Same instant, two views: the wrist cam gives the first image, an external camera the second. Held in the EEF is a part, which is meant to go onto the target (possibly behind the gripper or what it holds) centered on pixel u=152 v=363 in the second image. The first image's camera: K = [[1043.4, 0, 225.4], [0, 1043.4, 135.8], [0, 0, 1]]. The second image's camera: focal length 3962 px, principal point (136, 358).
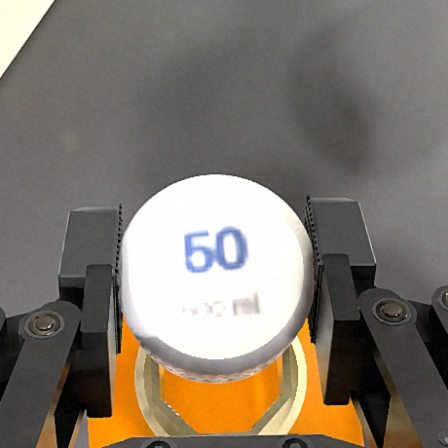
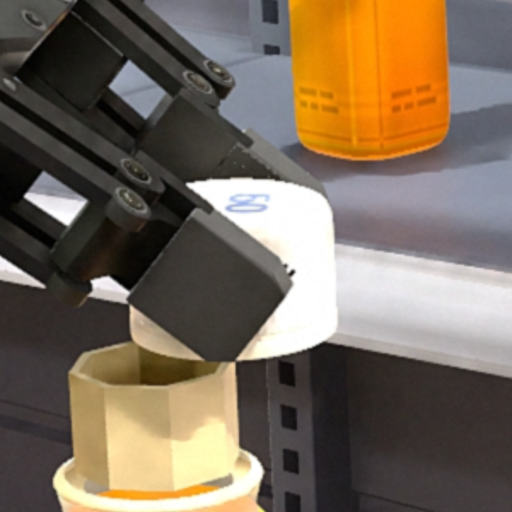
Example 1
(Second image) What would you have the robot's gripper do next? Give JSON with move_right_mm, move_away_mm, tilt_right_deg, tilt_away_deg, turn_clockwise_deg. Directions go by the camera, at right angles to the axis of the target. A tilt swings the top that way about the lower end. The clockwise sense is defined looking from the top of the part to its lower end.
{"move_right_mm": -13.1, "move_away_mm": 2.2, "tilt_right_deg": 0, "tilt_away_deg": 1, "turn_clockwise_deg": 0}
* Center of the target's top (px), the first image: (221, 368)
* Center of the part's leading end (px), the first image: (215, 289)
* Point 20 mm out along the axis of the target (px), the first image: (221, 360)
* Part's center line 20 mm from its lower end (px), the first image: (216, 270)
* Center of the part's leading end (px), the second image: (233, 330)
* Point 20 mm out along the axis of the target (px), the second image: (145, 242)
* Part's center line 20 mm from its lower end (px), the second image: (228, 207)
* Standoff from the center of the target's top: 6 mm
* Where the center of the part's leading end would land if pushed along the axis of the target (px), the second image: (235, 363)
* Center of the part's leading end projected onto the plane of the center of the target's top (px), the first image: (215, 293)

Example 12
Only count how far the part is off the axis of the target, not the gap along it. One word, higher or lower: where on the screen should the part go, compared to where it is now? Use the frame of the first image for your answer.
lower

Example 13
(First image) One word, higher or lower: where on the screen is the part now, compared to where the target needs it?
higher
